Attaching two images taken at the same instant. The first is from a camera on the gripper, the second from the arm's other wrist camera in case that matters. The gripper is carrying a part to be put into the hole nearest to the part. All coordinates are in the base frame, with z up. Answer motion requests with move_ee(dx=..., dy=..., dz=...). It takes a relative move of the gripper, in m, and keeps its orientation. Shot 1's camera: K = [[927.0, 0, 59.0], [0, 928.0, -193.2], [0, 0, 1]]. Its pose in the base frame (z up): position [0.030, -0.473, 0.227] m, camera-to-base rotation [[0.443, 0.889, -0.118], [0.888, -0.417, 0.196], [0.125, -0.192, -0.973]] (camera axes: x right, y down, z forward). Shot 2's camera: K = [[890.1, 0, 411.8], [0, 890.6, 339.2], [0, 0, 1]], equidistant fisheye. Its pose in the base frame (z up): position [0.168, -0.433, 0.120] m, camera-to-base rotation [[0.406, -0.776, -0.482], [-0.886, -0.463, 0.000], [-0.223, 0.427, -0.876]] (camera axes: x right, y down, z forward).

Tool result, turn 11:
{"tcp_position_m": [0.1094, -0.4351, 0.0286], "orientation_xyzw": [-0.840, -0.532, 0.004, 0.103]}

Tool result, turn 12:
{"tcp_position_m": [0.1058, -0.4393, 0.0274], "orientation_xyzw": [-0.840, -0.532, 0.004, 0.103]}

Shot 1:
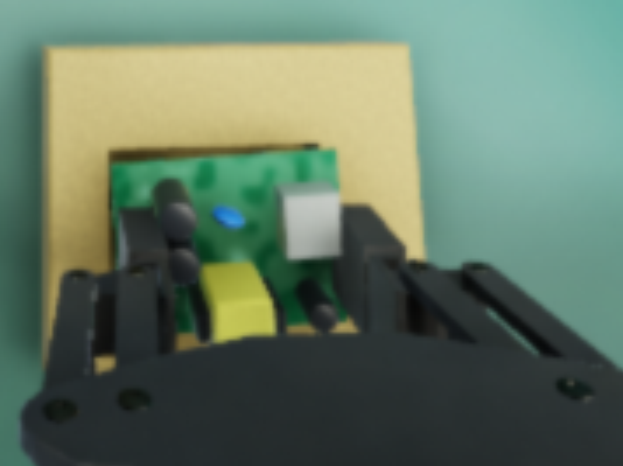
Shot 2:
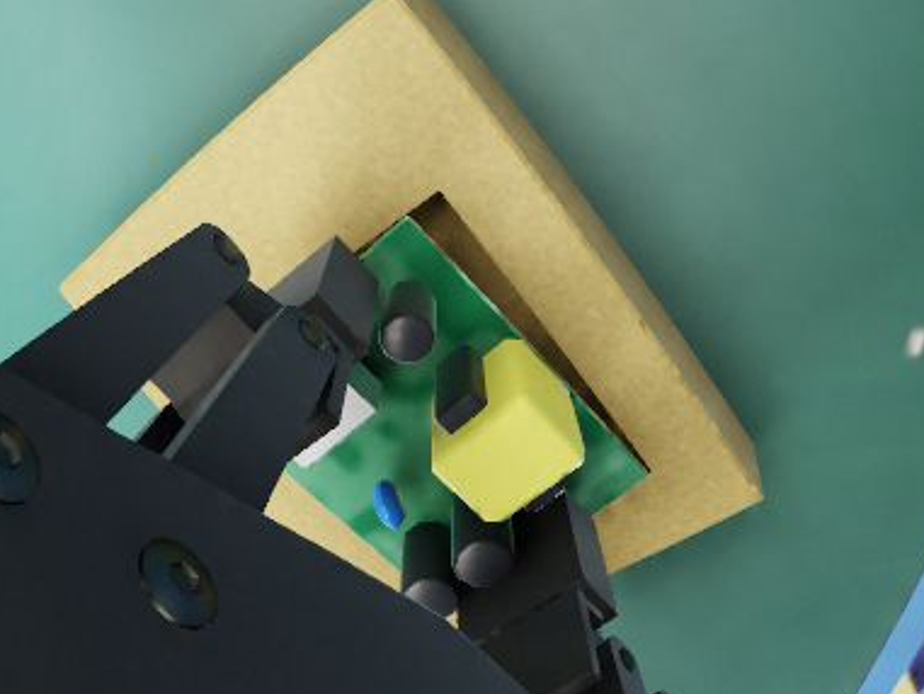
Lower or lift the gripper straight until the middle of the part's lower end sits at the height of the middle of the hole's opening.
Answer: move_ee(dx=0.0000, dy=0.0000, dz=-0.0075)

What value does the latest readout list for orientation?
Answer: [-0.840, -0.532, 0.004, 0.103]
